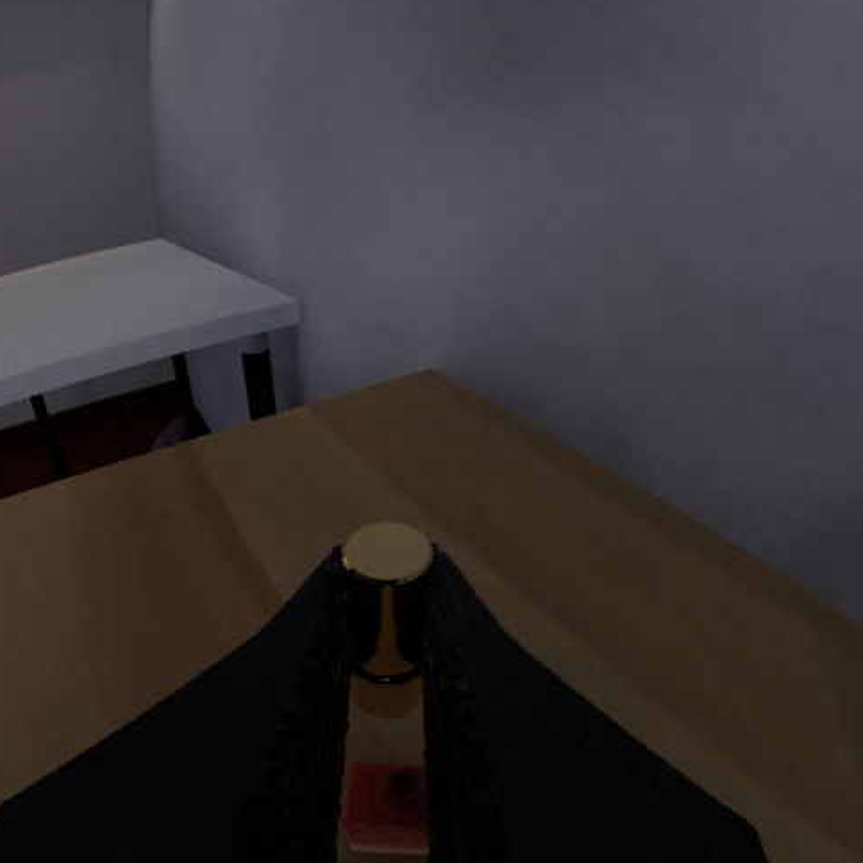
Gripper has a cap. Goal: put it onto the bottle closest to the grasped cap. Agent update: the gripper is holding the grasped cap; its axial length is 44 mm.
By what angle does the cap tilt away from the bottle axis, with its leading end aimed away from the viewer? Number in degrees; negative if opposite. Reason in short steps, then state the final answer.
Leading end at (388, 686)
30 mm back along its center line: (387, 602)
If it were straight, that would be at (387, 605)
The difference has a component of 2.6 px away from the viewer
At about 4.17 px/mm, that's 2.6 / 4.17 = 0.6 mm
Its upper end leans asin(0.6 / 30) = 1° that way, so its leading end points toward the viewer
Answer: -1

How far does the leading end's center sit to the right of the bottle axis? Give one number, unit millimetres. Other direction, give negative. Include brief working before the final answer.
Leading end at (388, 686), bottle at (403, 784)
Gap along the axis ≈ 34.7 mm
Pushed straight on, it lands at (389, 745)
Its miss has a component of 14.8 px to the left
Scale that way ≈ 3.75 px/mm
Offset = 14.8 / 3.75 = 3.9 mm
Answer: -3.9

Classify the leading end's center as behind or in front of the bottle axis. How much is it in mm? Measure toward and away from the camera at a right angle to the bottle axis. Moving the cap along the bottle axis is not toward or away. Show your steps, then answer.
Leading end at (388, 686), bottle at (403, 784)
Gap along the axis ≈ 34.7 mm
Pushed straight on, it lands at (389, 745)
Its miss has a component of 39.5 px away from the viewer
Scale that way ≈ 3.2 px/mm
Offset = 39.5 / 3.2 = 12.3 mm
Answer: Behind, 12.3 mm

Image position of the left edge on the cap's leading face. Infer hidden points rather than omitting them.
(349, 685)

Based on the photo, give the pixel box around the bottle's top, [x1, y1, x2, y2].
[383, 768, 422, 801]

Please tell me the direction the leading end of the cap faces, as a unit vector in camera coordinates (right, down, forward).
[0.00, 0.89, 0.45]

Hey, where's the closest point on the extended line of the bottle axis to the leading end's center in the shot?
(405, 734)

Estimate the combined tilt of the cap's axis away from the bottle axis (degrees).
1°
